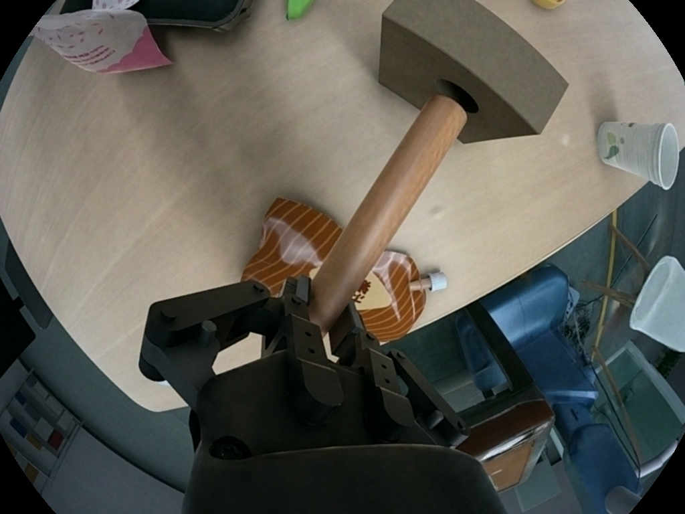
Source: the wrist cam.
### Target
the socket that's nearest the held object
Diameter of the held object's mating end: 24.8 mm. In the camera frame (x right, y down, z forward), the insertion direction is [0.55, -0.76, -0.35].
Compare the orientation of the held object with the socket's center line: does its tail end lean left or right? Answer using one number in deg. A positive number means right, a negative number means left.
3
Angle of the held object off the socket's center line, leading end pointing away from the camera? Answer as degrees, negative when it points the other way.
8
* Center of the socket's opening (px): [456, 96]
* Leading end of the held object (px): [449, 107]
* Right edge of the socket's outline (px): [477, 112]
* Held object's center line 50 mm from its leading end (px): [405, 176]
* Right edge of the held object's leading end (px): [466, 119]
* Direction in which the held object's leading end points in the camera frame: [0.53, -0.82, -0.21]
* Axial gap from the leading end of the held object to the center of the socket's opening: 8.0 mm
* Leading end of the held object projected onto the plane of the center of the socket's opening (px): [456, 97]
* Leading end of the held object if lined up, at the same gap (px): [449, 106]
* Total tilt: 8°
